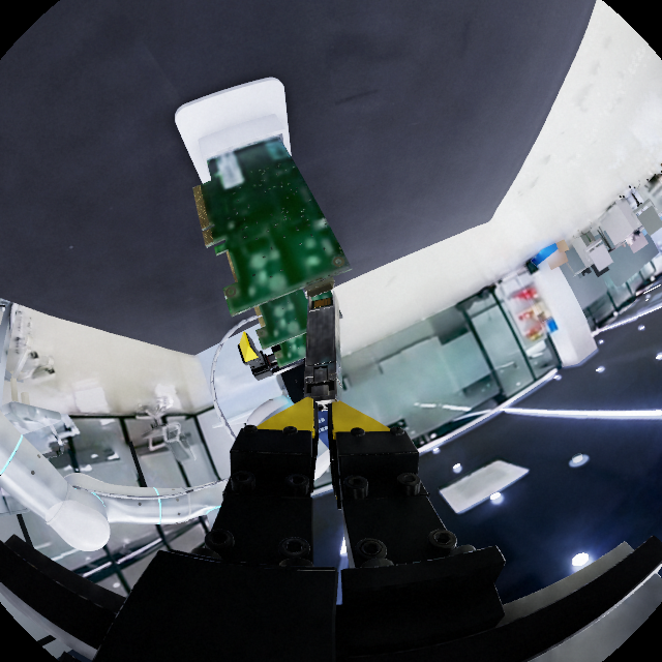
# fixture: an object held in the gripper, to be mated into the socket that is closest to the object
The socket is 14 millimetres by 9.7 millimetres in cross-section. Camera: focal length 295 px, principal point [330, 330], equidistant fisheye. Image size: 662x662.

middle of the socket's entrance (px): [320, 289]
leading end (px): [323, 297]
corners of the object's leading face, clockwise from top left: [307, 294], [334, 289], [339, 300], [313, 305]
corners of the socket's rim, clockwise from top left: [306, 291], [333, 280], [333, 288], [307, 298]
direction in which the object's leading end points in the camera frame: [-0.01, -0.81, 0.58]
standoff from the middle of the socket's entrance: 4.3 mm
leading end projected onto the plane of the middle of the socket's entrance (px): [320, 290]
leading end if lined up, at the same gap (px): [323, 297]

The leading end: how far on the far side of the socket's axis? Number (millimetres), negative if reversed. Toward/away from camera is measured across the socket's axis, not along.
0.5

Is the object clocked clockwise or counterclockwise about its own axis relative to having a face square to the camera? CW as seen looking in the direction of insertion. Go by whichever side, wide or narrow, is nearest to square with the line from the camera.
counterclockwise

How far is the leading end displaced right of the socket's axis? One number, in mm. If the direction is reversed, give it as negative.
-0.1

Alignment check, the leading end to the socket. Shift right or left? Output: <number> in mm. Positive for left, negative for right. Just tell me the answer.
-0.1

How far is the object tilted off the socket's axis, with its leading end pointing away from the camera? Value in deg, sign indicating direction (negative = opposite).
24

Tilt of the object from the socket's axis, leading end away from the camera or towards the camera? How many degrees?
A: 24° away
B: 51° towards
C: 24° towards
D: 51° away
A

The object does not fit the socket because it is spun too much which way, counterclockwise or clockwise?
counterclockwise

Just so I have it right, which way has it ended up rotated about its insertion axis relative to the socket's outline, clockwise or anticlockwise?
Anticlockwise

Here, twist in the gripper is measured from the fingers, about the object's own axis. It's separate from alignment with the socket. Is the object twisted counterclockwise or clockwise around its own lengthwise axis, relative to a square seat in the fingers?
counterclockwise
